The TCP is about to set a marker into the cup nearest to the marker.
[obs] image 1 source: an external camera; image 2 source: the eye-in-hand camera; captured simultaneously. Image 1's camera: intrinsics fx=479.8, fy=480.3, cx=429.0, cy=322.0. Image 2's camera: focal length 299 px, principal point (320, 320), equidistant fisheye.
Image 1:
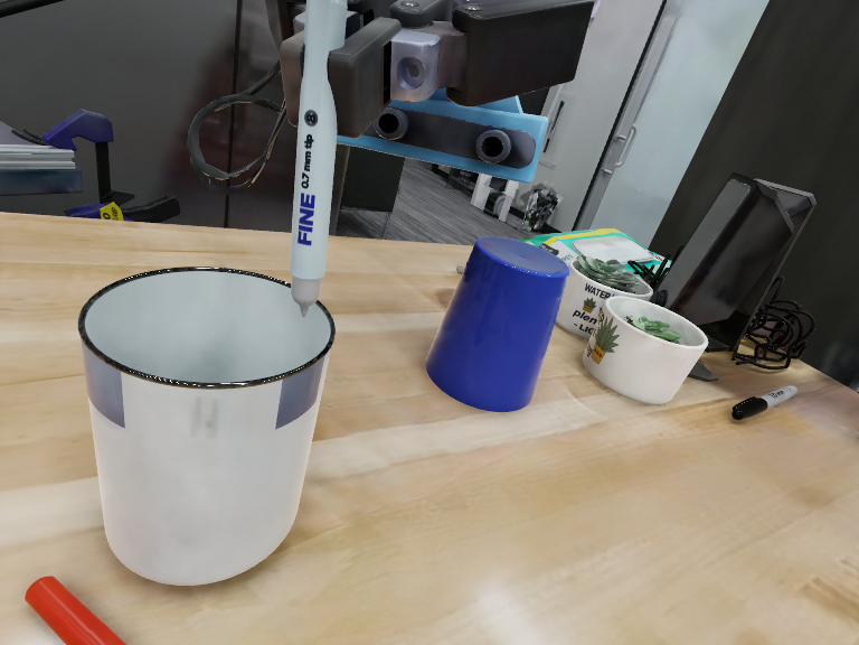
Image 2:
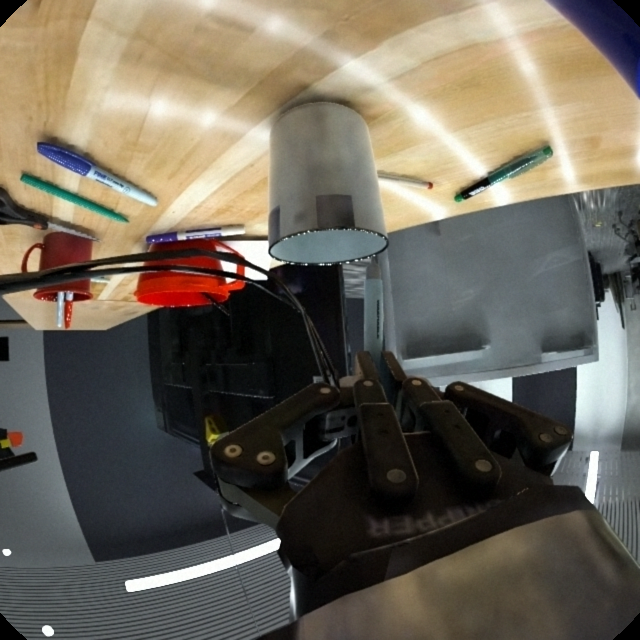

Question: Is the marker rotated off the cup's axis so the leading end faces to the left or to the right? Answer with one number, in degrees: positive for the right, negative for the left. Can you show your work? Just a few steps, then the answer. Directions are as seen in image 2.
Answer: Leading end at (372, 256)
50 mm back along its center line: (373, 341)
If it were straight, that would be at (379, 341)
The difference has a component of 7.1 px to the left
At about 1.74 px/mm, that's 7.1 / 1.74 = 4.1 mm
Its tail end leans asin(4.1 / 50) = 5° that way, so its leading end points to the right
=> 5
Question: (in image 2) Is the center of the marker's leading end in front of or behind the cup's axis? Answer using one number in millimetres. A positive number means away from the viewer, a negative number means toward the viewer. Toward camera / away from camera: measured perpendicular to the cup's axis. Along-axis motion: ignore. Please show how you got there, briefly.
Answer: Image 2: leading end at (372, 256), cup at (328, 250)
Image 1: leading end at (303, 316), cup at (219, 315)
Let g be the gap along the axis, d the offset away from image 2's camera, and s the offset to the right in image 2
s ≈ 26.1 mm
In image 2 it looks 5.4 mm out along the axis: 0.96 g + 0.29 d - 0.02 s = 5.4
In image 1 it looks 1.1 mm out along the axis: 0.87 g - 0.45 d - 0.21 s = 1.1
Solving: g = 6.7 mm, d = -1.7 mm
=> -1.7
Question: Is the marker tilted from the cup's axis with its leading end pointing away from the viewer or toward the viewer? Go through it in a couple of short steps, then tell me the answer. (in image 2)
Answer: If it were straight, the marker would be seen about 75° from end-on
It's seen about 72° from end-on
Its tail end leans 75 - 72 = 3° toward the viewer, so its leading end points away from the viewer
=> Away
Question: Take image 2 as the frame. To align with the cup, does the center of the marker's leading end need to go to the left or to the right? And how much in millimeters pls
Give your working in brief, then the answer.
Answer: Leading end at (372, 256), cup at (328, 250)
Gap along the axis ≈ 6.7 mm
Pushed straight in, it lands at (371, 245)
Its miss has a component of 43.4 px to the right
Scale that way ≈ 1.66 px/mm
Offset = 43.4 / 1.66 = 26.1 mm
=> Left, 26.1 mm
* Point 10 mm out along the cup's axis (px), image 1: (221, 288)
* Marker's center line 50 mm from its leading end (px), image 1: (315, 152)
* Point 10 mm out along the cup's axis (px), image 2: (329, 266)
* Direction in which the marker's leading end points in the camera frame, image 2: [0.02, -0.99, 0.11]
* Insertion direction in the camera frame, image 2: [-0.06, -1.00, 0.06]
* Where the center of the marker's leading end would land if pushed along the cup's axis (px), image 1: (301, 334)
